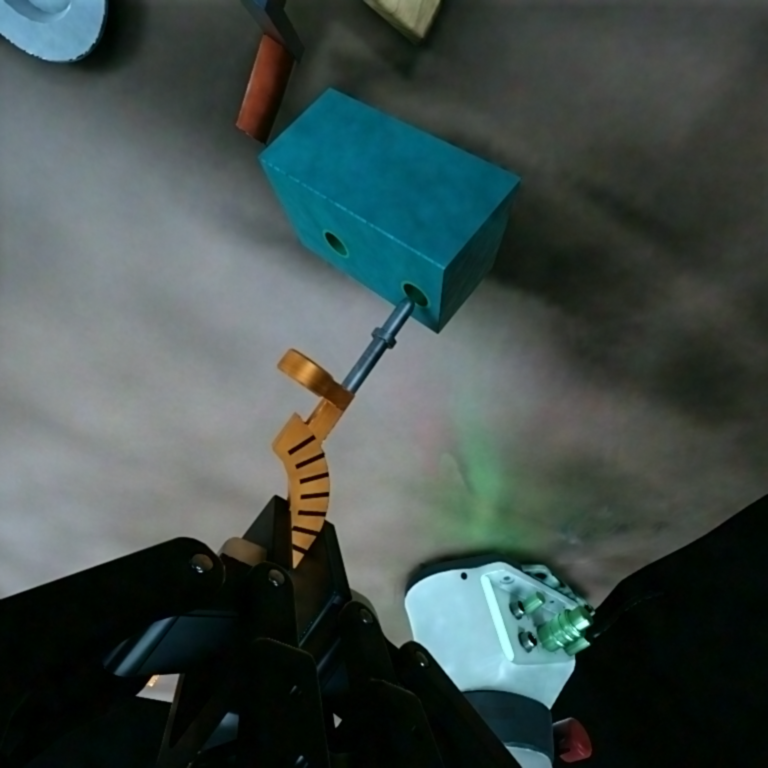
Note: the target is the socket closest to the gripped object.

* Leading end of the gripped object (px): (410, 300)
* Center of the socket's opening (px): (415, 295)
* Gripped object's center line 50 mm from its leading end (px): (342, 396)
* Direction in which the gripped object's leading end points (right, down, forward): [0.56, -0.81, 0.14]
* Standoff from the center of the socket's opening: 3 mm
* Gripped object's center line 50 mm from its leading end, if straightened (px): (334, 390)
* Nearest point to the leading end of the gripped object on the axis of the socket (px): (410, 300)
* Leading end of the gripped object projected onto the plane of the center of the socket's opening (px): (415, 295)
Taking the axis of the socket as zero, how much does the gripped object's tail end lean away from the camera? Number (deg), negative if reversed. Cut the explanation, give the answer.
-0.1
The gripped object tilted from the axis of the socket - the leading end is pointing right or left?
Left
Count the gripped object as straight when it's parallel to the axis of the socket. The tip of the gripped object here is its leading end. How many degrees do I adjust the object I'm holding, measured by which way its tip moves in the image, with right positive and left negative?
4.8°
